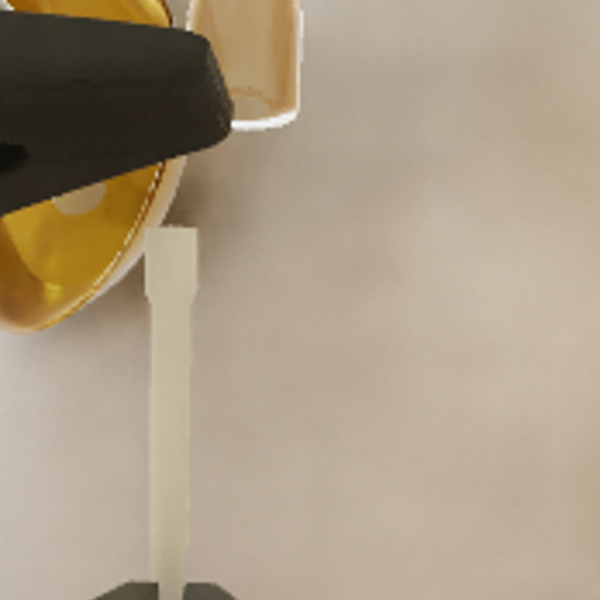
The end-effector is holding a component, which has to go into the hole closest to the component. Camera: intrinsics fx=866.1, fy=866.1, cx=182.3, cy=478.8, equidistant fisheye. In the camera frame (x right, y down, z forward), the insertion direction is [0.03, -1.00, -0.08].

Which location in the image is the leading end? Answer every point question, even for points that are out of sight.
(171, 226)

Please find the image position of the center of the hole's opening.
(239, 106)

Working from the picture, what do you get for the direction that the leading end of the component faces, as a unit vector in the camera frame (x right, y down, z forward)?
[0.01, -0.97, -0.25]

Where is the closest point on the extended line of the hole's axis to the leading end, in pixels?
(237, 227)

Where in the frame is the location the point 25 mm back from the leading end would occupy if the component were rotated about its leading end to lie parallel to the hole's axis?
(162, 551)

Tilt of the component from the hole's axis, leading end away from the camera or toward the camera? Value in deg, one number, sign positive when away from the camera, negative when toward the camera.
-10

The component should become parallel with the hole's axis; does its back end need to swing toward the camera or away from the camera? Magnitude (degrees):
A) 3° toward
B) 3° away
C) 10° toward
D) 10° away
C

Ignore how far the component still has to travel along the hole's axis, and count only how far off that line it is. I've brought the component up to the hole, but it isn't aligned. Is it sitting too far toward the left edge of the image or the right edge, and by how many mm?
The left edge, 5.0 mm

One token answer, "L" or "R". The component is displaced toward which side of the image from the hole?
L

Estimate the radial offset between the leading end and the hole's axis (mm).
5.0 mm
